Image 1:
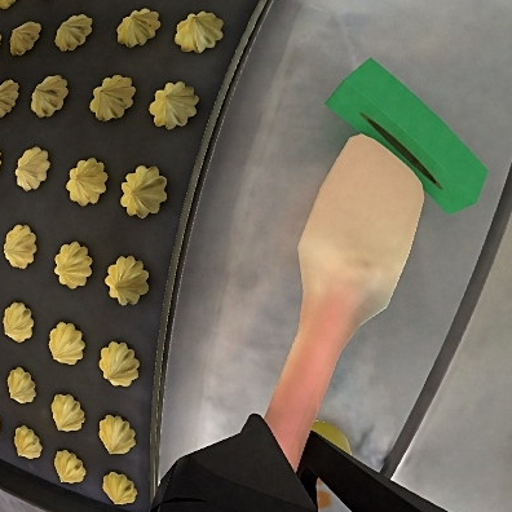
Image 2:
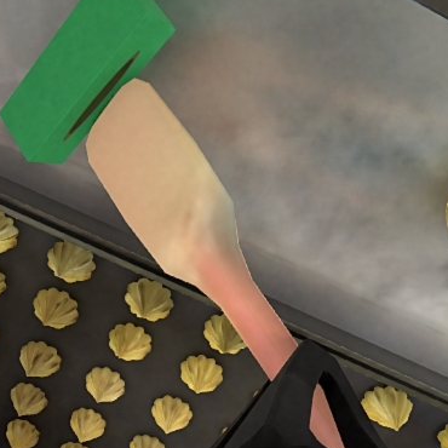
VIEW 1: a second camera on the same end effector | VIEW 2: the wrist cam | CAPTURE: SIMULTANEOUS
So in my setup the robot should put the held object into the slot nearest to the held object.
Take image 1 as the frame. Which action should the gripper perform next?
Swing the held object's rear end 7° left and 7° farther from the camera, pivoting on its leading end. Shift the held object 2.6 mm right and 3.0 mm closer to the camera. Then guide it straight in.
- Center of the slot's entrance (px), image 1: (403, 151)
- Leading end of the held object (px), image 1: (394, 155)
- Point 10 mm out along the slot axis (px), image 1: (396, 161)
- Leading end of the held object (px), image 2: (106, 108)
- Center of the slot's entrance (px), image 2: (99, 98)
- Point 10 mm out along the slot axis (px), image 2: (110, 113)
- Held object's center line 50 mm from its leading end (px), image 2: (157, 180)
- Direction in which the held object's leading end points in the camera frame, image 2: [-0.54, -0.74, 0.40]
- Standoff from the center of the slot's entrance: 3.9 mm
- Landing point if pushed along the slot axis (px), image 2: (102, 102)
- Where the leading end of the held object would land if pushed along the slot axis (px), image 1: (396, 151)
